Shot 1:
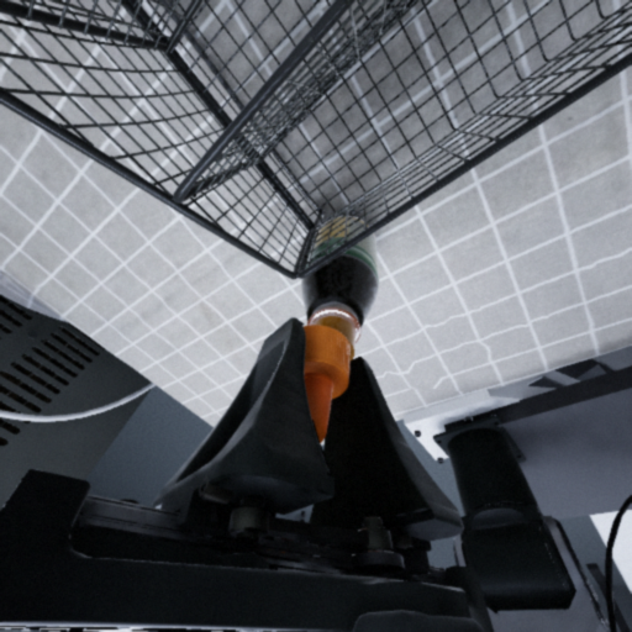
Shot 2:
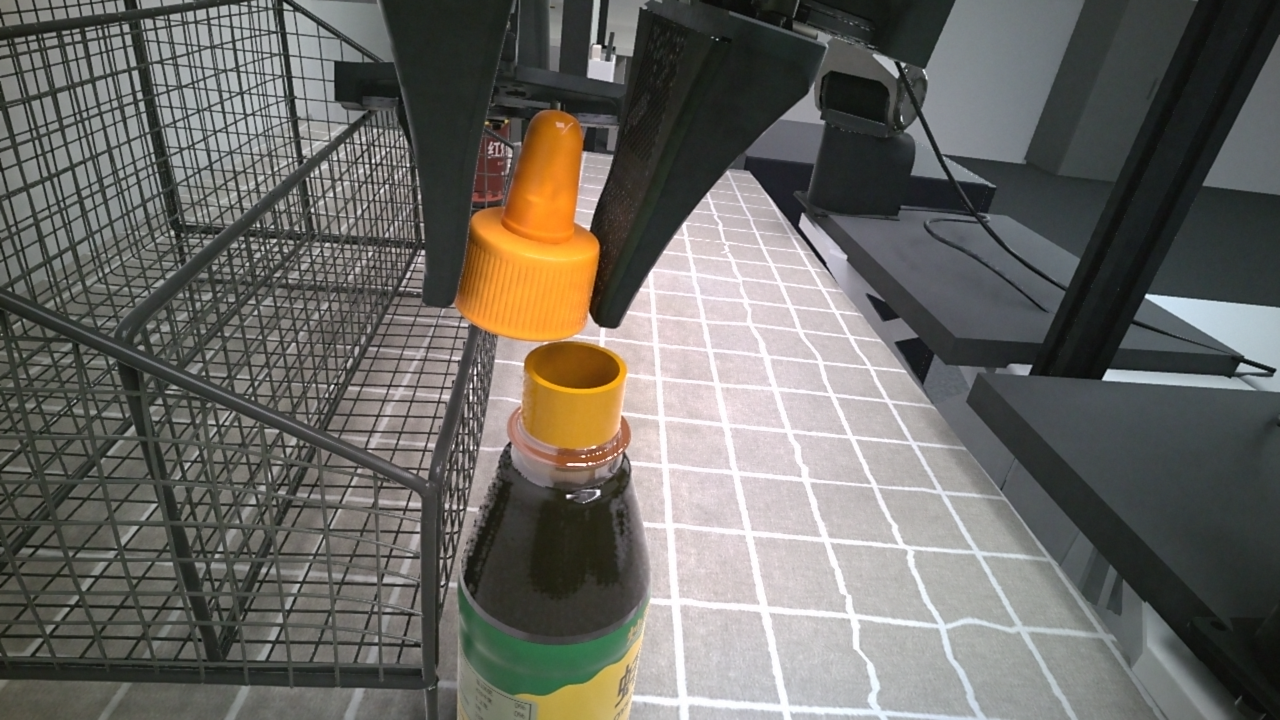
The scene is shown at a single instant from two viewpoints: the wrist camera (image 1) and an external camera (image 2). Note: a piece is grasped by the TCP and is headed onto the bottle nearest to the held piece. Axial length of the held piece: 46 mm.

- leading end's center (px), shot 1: [316, 348]
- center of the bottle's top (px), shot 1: [330, 352]
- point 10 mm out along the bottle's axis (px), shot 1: [329, 365]
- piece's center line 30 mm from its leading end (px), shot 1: [312, 404]
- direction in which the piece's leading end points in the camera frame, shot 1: [0.06, -0.67, 0.74]
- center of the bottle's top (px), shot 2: [575, 365]
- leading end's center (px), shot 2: [521, 308]
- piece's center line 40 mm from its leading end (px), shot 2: [553, 141]
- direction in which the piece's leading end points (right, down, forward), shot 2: [-0.25, 0.84, 0.48]
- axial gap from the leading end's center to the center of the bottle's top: 12.5 mm
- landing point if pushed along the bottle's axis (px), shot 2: [518, 354]
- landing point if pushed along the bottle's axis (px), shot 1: [320, 332]
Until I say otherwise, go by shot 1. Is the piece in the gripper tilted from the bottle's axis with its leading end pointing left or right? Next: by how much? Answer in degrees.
left, 4 deg
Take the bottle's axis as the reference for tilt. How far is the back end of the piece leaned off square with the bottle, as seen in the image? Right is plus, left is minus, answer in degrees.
4°
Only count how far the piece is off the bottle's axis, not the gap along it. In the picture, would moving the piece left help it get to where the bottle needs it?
No
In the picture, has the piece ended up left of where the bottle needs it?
Yes
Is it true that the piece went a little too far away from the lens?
No
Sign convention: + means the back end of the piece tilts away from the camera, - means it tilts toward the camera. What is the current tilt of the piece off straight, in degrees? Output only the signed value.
+6
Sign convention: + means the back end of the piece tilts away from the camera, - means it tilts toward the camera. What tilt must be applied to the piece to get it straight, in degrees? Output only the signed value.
-6
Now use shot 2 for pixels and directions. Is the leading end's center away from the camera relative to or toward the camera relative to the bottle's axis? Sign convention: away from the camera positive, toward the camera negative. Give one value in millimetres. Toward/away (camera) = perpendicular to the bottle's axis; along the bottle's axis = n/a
3.5
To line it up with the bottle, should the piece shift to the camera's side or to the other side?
the camera's side
